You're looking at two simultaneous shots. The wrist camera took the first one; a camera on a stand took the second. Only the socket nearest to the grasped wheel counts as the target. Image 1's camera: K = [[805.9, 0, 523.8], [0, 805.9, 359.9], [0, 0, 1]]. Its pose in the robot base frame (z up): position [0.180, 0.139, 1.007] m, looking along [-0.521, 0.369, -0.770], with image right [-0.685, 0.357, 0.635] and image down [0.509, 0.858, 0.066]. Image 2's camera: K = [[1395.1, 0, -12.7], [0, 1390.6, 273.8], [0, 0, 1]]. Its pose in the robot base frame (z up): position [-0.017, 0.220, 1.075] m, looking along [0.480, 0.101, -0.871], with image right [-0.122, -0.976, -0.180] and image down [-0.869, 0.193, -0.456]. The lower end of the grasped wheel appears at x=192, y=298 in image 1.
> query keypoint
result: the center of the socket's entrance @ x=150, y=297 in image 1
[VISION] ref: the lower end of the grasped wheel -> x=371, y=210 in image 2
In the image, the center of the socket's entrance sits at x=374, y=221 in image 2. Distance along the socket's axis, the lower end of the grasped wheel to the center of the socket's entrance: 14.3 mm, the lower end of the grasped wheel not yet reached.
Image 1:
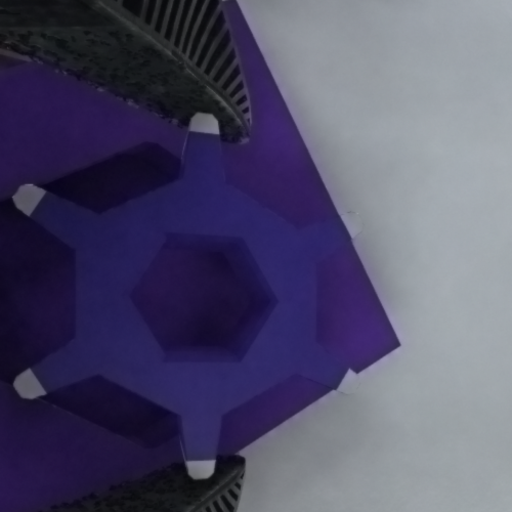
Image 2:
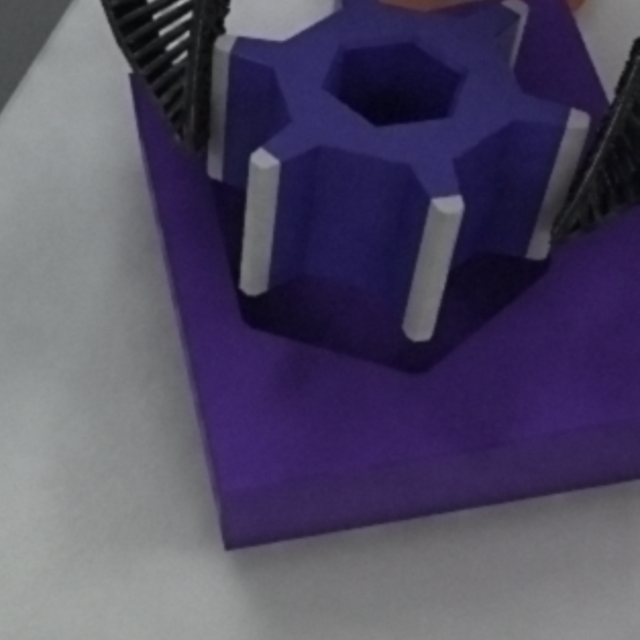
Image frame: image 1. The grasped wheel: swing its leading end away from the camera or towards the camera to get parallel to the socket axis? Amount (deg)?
Towards, 14°

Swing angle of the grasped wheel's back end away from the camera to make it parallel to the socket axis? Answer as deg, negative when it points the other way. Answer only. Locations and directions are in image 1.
+14

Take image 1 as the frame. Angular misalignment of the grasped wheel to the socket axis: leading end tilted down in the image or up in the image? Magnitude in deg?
0°

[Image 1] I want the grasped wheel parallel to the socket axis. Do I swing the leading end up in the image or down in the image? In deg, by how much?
0°

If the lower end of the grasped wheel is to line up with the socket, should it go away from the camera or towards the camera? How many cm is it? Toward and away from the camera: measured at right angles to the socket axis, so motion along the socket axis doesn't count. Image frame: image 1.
Towards, 0.6 cm

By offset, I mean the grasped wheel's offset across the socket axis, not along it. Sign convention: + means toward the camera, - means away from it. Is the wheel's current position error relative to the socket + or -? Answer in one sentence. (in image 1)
The error is -.
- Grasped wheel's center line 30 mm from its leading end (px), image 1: x=200, y=298
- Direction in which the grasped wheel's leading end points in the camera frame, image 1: [-0.42, -0.07, 0.90]
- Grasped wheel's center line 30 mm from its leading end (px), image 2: x=390, y=104
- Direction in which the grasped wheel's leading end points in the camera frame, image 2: [0.08, 0.65, 0.75]
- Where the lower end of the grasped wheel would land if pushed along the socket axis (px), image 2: x=367, y=242
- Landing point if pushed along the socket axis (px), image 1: x=174, y=298

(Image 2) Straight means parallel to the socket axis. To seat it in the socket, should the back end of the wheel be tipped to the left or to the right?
left

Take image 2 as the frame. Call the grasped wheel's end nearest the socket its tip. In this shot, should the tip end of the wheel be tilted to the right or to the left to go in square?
It should be tilted to the right.
